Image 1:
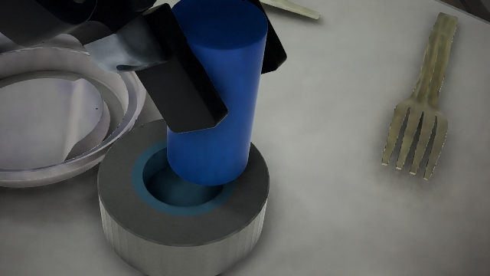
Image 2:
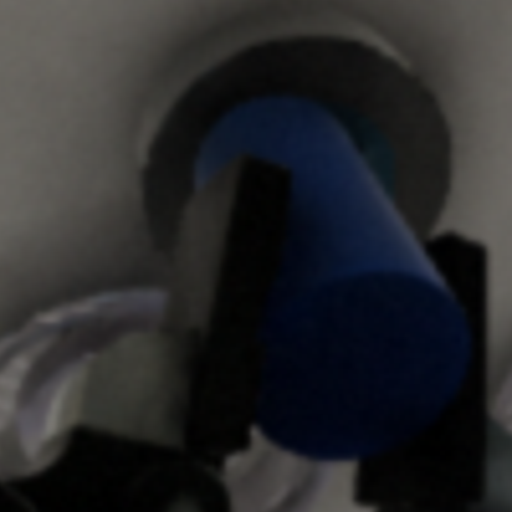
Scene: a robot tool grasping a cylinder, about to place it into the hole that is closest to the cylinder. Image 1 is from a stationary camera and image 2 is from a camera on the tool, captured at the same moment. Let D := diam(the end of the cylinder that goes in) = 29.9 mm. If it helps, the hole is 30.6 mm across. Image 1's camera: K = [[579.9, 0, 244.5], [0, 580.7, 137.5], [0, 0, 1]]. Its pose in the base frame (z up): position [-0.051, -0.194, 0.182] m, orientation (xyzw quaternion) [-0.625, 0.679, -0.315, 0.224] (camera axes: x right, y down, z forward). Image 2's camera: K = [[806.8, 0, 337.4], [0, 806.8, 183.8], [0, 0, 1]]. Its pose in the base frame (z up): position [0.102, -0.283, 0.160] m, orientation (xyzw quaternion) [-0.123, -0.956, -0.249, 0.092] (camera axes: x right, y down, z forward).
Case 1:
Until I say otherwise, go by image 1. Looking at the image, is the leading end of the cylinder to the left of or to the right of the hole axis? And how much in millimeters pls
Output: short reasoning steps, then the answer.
Leading end at (207, 155), hole at (184, 174)
Gap along the axis ≈ 4.4 mm
Pushed straight in, it lands at (207, 163)
Its miss has a component of 21.7 px to the right
Scale that way ≈ 2.71 px/mm
Offset = 21.7 / 2.71 = 8.0 mm
Answer: 8.0 mm right
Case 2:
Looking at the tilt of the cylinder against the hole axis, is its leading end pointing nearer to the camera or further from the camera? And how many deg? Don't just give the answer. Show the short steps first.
If it were straight, the cylinder would be seen about 43° from end-on
It's seen about 43° from end-on
Its rear end leans 43 - 43 = 0°
Answer: 0°
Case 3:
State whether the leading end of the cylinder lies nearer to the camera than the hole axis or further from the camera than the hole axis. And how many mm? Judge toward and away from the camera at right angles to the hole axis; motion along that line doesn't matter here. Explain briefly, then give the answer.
Image 1: leading end at (207, 155), hole at (184, 174)
Image 2: leading end at (275, 169), hole at (304, 189)
Let g be the gap along the axis, d the offset away from image 1's camera, and s the offset to the right in image 1
s ≈ 8.0 mm
In image 1 it looks 7.0 mm out along the axis: 0.66 g + 0.75 d - 0.02 s = 7.0
In image 2 it looks -3.6 mm across the axis (right is positive): -0.97 d + 0.24 s = -3.6
Solving: g = 4.4 mm, d = 5.7 mm
Answer: 5.7 mm further
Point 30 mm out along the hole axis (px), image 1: (186, 113)
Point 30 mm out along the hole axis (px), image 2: (341, 272)
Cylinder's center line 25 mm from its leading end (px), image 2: (302, 234)
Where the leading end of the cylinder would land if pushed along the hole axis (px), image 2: (271, 159)
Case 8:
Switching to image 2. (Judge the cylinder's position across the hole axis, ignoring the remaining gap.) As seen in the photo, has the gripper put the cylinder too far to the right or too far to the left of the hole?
It has put it too far to the left.
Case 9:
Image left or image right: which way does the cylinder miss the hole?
Image left
